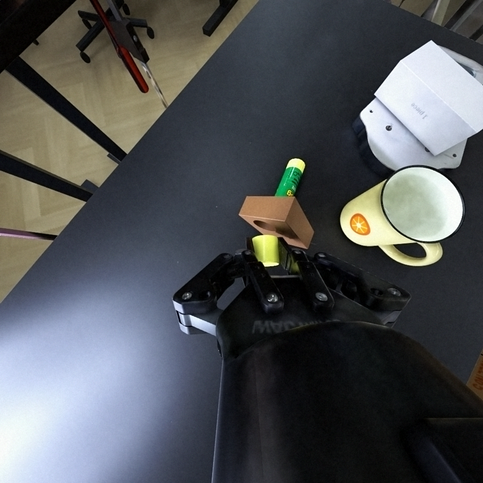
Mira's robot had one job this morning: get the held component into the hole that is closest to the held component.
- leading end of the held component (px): (264, 239)
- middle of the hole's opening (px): (264, 225)
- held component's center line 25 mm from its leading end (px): (265, 260)
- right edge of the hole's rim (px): (276, 230)
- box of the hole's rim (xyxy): [253, 220, 276, 231]
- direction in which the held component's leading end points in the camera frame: [0.00, -0.95, 0.31]
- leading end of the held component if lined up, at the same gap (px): (259, 239)
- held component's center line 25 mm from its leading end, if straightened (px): (256, 258)
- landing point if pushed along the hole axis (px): (270, 225)
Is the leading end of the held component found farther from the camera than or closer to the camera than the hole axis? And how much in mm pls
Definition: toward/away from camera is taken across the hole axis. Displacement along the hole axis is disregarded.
Hard to tell from this view: somewhere between 27.0 mm closer and 7.0 mm closer. A closer look or another angle would help.
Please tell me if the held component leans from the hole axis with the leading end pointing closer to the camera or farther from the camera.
farther
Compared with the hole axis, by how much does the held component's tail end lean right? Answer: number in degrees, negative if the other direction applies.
23
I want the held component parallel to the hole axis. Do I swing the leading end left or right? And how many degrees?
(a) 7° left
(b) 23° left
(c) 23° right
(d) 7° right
c
